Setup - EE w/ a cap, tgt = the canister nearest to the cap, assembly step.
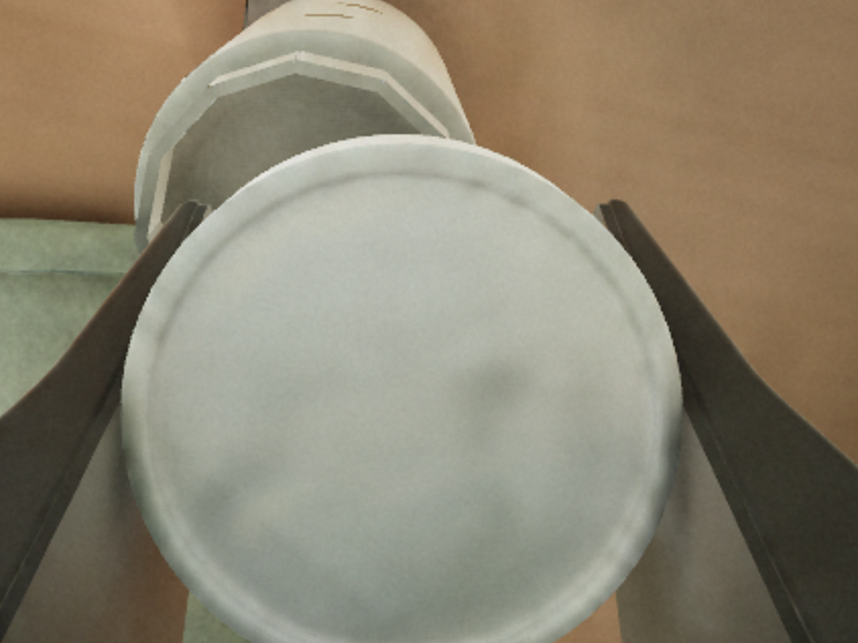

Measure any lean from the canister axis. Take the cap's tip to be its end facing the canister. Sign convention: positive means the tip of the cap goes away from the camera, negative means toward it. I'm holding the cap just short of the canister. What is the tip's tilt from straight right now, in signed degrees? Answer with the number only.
6

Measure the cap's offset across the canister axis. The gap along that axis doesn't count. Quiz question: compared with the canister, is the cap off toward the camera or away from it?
Away from it

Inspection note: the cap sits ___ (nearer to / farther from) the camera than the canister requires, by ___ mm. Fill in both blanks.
Farther from, 4.4 mm

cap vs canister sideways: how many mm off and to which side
10.4 mm, right

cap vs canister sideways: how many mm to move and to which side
10.4 mm, left
